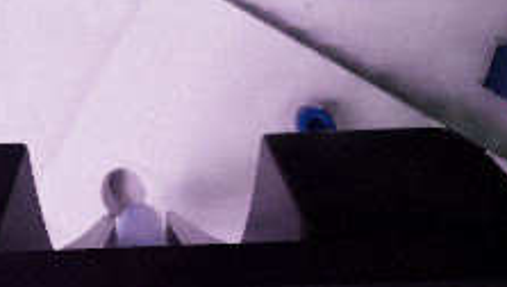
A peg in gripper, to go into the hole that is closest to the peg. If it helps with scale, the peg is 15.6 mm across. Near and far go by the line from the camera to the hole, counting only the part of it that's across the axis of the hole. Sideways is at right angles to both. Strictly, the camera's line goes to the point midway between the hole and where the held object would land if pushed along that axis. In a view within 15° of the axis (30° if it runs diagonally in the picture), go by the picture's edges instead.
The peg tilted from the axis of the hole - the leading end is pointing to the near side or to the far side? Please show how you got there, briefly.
If it were straight, the peg would be seen about 23° from end-on
It's seen about 13° from end-on
Its tail end leans 23 - 13 = 10° to the near side, so its leading end points to the far side
=> far side

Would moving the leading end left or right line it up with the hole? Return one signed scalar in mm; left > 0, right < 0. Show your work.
Leading end at x=140, y=231, hole at x=123, y=193
Gap along the axis ≈ 24.2 mm
Pushed straight in, it lands at x=149, y=202
Its miss has a component of 28.5 px right
Scale that way ≈ 2.81 px/mm
Offset = 28.5 / 2.81 = 10.1 mm
=> 10.1
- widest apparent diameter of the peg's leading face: 58 px
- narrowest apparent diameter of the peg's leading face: 48 px
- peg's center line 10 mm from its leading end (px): x=141, y=240
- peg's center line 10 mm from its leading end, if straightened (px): x=136, y=245
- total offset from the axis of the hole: 10.3 mm
